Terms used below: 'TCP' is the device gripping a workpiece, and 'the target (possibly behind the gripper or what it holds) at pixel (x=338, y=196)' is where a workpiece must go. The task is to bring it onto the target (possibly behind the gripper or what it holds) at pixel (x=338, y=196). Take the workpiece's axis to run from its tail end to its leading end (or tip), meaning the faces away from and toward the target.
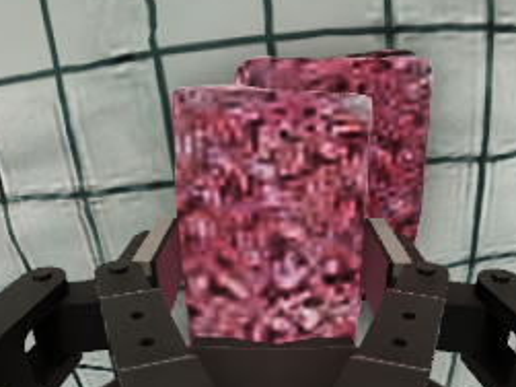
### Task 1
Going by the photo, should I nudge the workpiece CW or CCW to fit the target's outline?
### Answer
Nudge it 2° CCW.

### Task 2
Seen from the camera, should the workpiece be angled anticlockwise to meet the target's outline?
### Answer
Yes

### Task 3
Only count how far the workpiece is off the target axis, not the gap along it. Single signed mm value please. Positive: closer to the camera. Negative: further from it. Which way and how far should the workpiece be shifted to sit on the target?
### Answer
7

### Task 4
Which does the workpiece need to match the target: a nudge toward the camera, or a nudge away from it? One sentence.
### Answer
It needs a nudge toward the camera.

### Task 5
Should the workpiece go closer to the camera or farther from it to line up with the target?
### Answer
Closer

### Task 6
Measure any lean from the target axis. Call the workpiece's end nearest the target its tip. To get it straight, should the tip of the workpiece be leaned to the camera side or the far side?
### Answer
Lean it 8° to the camera side.

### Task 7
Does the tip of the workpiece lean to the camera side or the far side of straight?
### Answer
It leans to the far side, by 8°.

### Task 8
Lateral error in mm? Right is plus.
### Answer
-24 mm
